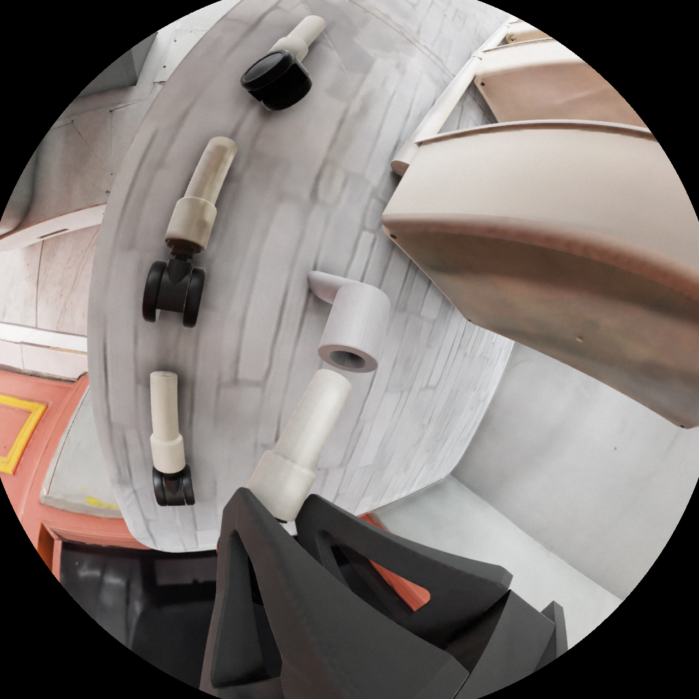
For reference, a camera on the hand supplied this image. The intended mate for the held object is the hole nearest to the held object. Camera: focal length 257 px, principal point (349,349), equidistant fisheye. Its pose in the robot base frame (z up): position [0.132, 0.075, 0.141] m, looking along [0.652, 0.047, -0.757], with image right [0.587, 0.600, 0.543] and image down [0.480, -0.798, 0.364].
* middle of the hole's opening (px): (347,360)
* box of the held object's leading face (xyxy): [317, 368, 352, 390]
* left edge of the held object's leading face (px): (317,371)
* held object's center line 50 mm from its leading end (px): (274,494)
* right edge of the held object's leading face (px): (352,388)
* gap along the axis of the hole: 11.7 mm
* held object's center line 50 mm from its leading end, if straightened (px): (300,503)
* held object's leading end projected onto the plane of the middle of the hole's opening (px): (341,354)
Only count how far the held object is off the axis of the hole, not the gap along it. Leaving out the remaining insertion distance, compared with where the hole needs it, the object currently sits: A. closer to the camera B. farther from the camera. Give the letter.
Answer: A
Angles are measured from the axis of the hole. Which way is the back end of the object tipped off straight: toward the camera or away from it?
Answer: The back end is tipped toward the camera.
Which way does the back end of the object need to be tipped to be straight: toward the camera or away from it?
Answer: The back end needs to be tipped away from the camera.
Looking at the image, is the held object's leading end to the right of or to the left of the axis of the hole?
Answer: left
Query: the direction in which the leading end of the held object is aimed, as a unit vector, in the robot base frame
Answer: [0.19, 0.88, -0.44]
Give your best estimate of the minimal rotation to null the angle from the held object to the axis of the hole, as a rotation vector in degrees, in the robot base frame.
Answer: [-4, 6, 10]
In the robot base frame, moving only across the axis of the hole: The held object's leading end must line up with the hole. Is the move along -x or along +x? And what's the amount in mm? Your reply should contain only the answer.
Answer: +x, 5.2 mm
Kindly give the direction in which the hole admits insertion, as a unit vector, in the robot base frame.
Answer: [0.00, 0.86, -0.51]
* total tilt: 12°
